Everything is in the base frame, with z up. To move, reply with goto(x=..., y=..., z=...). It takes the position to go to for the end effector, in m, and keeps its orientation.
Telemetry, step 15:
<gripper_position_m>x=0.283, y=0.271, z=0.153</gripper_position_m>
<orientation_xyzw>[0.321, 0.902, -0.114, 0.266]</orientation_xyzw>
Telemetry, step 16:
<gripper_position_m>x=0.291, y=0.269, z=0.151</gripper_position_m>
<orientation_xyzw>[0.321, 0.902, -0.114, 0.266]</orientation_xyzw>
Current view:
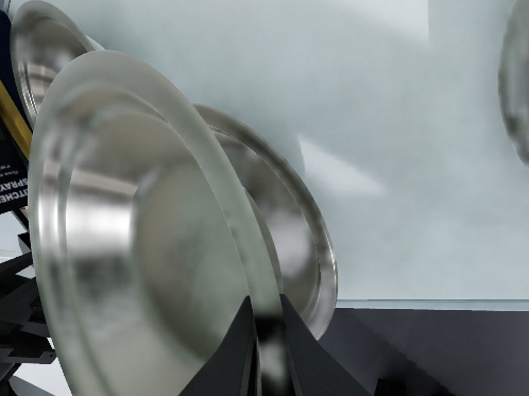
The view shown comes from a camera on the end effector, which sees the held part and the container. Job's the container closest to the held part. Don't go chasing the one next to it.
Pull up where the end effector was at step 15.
x=0.283, y=0.271, z=0.153
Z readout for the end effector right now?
0.151 m
